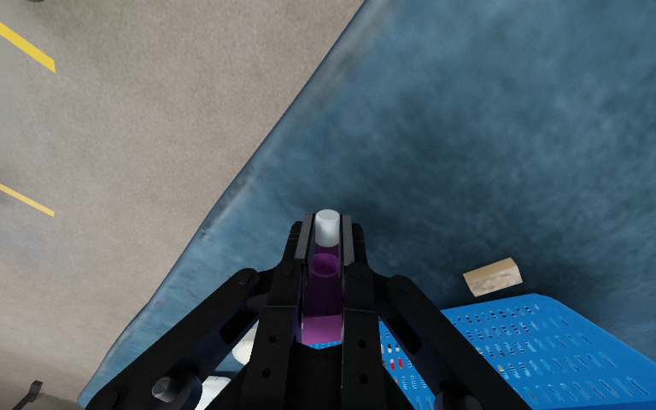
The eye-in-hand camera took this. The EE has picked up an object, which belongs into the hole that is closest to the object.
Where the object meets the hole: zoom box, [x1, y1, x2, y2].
[280, 200, 390, 310]
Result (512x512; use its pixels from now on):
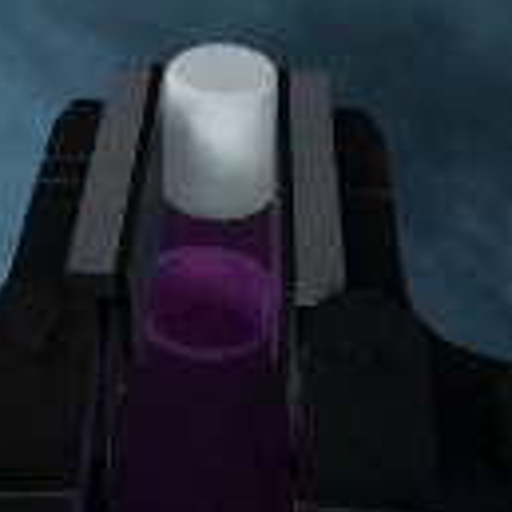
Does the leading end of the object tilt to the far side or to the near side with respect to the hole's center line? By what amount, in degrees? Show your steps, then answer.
If it were straight, the object would be seen about 51° from end-on
It's seen about 52° from end-on
Its rear end leans 52 - 51 = 1° to the far side, so its leading end points to the near side
=> Near side, 1 degree
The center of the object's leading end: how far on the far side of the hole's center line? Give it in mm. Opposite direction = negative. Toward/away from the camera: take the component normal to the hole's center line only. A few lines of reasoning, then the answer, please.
Leading end at x=218, y=182, hole at x=207, y=299
Gap along the axis ≈ 24.9 mm
Pushed straight in, it lands at x=208, y=311
Its miss has a component of 12.2 px to the near side
Scale that way ≈ 4.83 px/mm
Offset = 12.2 / 4.83 = 2.5 mm
=> -2.5
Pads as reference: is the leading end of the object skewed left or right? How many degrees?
Left, 1 degree
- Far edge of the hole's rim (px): x=210, y=253
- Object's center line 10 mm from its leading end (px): x=220, y=123
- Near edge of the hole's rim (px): x=203, y=350
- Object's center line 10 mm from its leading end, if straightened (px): x=222, y=124
